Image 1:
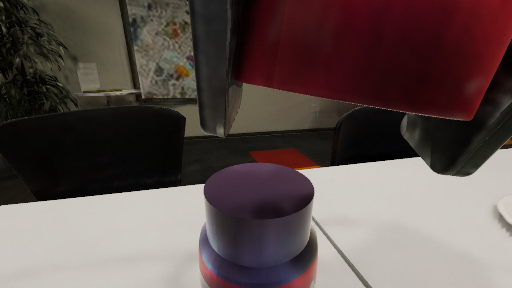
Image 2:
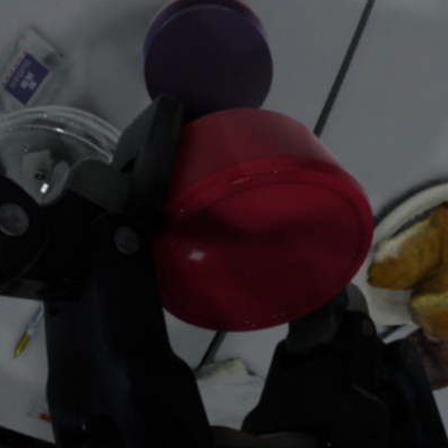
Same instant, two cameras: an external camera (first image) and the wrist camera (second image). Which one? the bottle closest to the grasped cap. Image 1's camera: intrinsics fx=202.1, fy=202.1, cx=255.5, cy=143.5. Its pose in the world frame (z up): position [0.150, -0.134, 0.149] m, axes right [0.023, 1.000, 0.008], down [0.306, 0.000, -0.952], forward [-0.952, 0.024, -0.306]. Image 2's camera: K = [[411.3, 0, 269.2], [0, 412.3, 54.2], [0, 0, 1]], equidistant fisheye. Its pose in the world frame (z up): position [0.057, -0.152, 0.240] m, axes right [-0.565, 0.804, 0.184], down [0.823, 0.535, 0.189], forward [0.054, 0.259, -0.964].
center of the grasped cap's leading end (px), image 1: (334, 96)
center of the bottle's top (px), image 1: (259, 184)
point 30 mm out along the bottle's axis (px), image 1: (260, 105)
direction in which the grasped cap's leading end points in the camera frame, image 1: [-0.16, 0.94, 0.31]
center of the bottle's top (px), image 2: (208, 73)
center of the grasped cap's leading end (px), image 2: (237, 195)
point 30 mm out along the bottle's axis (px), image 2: (213, 101)
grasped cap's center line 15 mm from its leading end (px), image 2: (252, 230)
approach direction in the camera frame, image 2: [-0.18, -0.19, 0.96]
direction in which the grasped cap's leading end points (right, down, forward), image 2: [-0.30, -0.27, 0.92]
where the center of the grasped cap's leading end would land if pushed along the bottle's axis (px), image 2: (226, 143)
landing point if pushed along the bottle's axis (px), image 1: (320, 212)

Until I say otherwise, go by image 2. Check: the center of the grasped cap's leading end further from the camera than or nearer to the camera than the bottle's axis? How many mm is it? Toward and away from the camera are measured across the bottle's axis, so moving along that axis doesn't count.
25.3 mm further

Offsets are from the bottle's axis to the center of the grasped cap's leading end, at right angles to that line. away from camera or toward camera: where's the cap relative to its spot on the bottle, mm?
away from camera, 25.3 mm

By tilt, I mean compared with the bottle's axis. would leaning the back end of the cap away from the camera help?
no

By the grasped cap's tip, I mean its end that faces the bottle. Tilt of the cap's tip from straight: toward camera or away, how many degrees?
Toward, 6°

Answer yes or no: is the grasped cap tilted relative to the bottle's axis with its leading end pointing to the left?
yes

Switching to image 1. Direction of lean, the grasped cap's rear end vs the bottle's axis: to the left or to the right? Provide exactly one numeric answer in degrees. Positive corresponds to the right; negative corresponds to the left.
+8

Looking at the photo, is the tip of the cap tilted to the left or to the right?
To the left.
